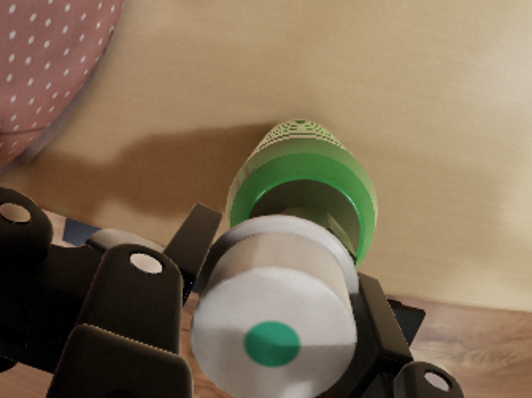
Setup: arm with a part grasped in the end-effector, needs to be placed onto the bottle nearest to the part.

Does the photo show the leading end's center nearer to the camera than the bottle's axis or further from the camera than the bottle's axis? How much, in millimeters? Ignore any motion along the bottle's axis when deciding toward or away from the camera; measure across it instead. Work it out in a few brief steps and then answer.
Leading end at (277, 290), bottle at (304, 274)
Gap along the axis ≈ 19.5 mm
Pushed straight on, it lands at (281, 259)
Its miss has a component of 14.0 px nearer to the camera
Scale that way ≈ 3.41 px/mm
Offset = 14.0 / 3.41 = 4.1 mm
So: Nearer, 4.1 mm
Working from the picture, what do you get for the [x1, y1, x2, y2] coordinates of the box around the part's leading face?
[199, 213, 357, 355]
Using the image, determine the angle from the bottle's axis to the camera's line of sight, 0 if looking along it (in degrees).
23 degrees
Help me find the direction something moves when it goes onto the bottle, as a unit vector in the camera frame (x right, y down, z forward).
[0.08, -0.06, 1.00]
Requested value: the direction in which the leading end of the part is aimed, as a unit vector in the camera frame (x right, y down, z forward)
[0.08, -0.06, 0.99]
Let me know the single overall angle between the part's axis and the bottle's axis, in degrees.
0 degrees
